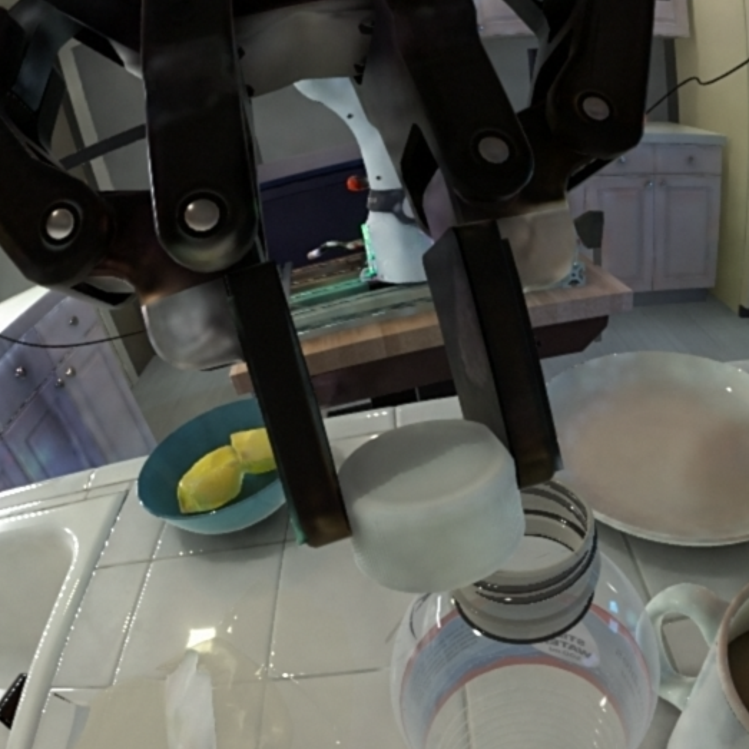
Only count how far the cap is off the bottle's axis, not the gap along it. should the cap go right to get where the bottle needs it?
yes
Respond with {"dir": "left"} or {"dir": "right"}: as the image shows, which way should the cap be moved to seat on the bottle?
{"dir": "right"}
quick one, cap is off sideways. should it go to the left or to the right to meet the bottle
to the right
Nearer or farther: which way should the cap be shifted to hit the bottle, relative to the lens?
Farther
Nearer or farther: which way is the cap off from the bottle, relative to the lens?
Nearer
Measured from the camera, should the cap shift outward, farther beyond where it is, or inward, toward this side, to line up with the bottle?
Outward
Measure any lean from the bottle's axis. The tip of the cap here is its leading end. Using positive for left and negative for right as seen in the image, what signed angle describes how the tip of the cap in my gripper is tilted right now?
-2°
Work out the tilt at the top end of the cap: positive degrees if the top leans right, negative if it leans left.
-2°
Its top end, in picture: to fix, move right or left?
right
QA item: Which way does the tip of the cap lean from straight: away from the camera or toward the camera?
The tip leans 7° toward the camera.
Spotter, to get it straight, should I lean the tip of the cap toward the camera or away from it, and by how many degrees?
Away from the camera, 7°
